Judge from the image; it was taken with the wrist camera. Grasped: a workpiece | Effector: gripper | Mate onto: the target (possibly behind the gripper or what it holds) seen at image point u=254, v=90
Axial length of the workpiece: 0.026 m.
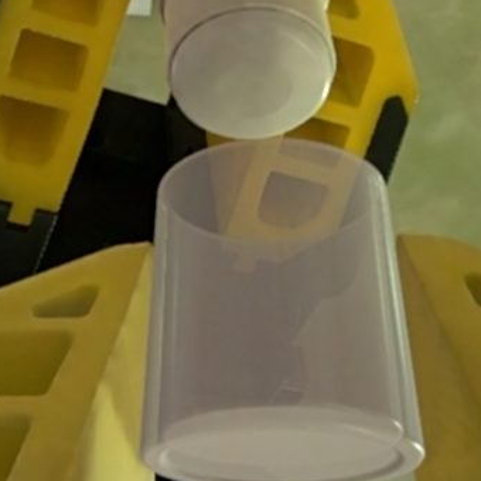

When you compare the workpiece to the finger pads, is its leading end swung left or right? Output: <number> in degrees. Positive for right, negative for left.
0

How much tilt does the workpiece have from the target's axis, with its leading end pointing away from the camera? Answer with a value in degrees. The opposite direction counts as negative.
-12

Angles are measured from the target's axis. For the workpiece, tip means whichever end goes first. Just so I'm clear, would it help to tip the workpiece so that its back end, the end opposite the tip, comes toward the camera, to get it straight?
Yes

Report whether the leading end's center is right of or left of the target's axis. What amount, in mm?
right, 0.2 mm

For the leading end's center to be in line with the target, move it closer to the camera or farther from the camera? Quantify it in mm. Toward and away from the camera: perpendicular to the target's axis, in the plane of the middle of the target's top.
closer, 0.4 mm
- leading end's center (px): [271, 194]
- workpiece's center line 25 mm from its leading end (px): [280, 448]

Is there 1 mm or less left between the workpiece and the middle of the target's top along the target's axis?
no
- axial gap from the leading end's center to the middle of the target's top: 16.2 mm
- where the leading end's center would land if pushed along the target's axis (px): [257, 92]
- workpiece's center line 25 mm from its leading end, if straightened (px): [304, 425]
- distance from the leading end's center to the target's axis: 0.5 mm
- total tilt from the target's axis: 13°
